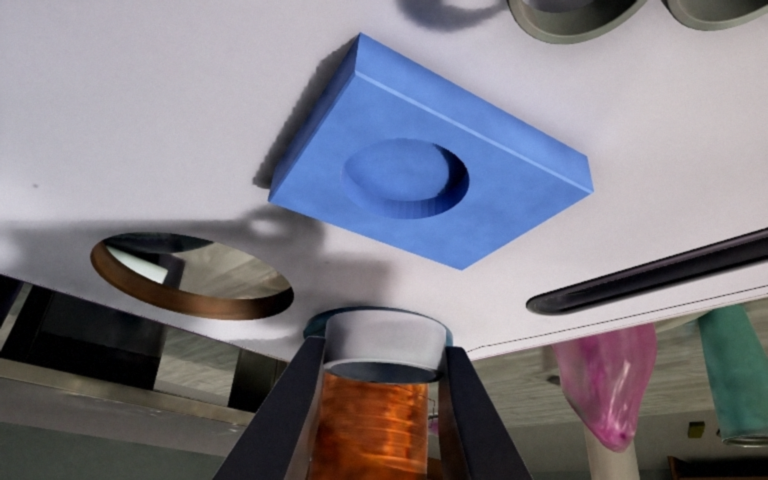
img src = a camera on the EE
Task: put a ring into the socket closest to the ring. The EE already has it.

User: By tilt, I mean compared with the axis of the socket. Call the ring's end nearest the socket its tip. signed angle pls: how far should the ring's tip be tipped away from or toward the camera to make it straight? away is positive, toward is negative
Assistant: +5.3°
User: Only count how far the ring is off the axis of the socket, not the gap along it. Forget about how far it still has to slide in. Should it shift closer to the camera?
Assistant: Yes
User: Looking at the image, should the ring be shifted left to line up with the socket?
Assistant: No
